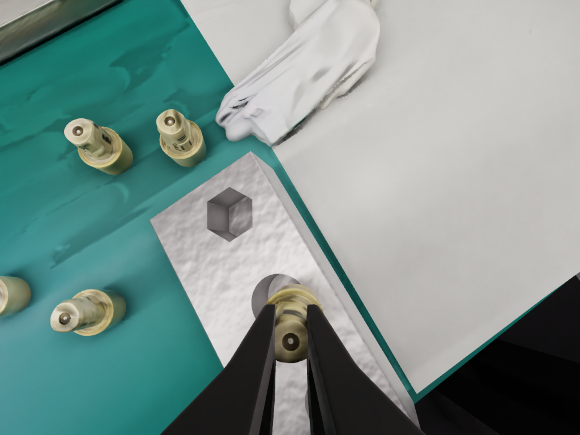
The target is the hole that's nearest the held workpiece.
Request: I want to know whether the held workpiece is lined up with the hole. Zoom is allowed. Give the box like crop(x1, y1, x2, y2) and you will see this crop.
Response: crop(220, 230, 390, 400)
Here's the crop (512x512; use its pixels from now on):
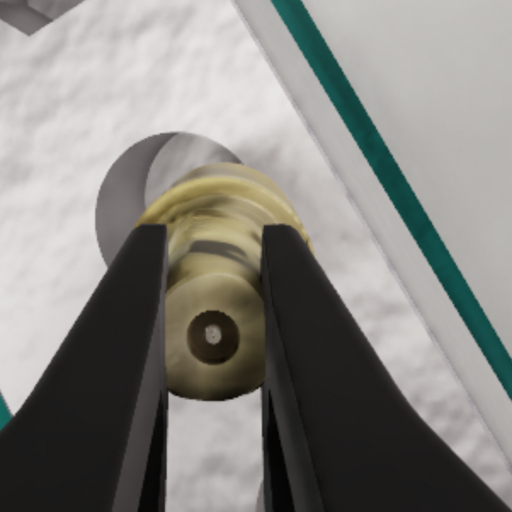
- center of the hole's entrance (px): (179, 222)
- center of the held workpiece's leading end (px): (226, 238)
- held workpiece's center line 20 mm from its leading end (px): (219, 279)
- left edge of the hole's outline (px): (93, 219)
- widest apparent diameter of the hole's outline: 184 px
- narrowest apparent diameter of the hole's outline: 170 px
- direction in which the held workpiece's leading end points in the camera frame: [0.05, 0.03, 1.00]
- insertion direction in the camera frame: [0.23, 0.09, 0.97]
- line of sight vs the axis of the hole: 17 deg
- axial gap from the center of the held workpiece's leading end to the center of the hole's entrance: 4 mm
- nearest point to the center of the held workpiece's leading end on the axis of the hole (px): (171, 227)
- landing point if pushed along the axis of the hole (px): (232, 233)
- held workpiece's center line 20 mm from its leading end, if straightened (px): (188, 267)
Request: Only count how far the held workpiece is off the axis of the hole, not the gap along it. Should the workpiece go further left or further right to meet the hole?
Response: left
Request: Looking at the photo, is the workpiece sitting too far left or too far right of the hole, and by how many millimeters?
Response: Too far right, 7 mm
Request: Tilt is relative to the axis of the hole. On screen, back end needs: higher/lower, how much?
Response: Higher, 4°
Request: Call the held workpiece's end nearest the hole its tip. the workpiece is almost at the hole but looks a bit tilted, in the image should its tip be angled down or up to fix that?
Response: its tip should be angled down.
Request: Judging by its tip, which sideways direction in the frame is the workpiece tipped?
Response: Left
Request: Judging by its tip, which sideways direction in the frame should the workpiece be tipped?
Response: Right
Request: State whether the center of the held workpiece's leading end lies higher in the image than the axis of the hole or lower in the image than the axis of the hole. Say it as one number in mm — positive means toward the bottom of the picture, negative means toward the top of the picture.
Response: 1
